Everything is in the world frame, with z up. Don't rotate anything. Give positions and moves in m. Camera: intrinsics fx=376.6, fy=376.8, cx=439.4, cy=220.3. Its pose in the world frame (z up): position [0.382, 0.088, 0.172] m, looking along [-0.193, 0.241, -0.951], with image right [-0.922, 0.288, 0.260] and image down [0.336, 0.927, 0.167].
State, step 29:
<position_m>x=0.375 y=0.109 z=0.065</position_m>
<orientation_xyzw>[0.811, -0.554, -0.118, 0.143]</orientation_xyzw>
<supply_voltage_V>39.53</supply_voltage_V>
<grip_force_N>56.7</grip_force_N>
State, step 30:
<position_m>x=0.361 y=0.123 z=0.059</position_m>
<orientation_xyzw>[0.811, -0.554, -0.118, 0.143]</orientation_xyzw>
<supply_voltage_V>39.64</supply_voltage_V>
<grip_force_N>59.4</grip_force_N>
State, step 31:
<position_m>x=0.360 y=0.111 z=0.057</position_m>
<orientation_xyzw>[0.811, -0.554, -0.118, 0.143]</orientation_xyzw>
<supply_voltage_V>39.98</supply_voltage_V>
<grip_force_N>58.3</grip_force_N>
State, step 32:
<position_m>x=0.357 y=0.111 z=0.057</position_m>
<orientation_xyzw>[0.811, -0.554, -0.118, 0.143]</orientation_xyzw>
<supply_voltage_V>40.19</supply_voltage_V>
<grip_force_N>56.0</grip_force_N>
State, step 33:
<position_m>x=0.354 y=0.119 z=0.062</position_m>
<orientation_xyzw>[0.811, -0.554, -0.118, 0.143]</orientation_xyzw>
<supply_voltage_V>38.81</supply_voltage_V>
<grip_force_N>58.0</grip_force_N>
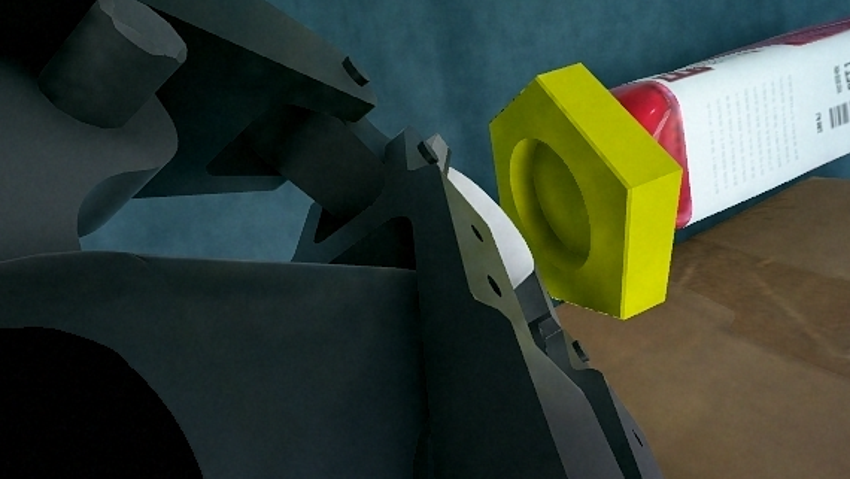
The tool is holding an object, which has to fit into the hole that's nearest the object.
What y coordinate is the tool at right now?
0.119

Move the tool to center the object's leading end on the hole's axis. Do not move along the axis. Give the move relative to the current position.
x=0.000 y=0.003 z=0.001

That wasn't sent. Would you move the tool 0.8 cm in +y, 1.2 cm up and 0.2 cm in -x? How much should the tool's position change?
x=-0.002 y=0.008 z=0.012

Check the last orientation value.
[0.811, -0.554, -0.118, 0.143]
